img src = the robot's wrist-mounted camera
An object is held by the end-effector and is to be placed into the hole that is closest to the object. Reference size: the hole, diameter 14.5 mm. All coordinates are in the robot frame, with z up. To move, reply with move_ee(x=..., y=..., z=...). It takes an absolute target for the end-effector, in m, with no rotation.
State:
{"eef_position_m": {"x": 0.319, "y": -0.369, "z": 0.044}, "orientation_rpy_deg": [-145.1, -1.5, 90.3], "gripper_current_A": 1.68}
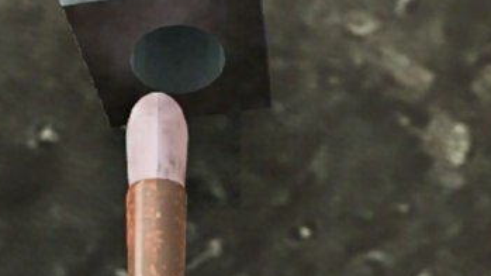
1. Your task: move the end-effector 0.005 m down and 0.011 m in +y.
move_ee(x=0.319, y=-0.358, z=0.039)
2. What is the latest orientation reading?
[-145.1, -1.5, 90.3]
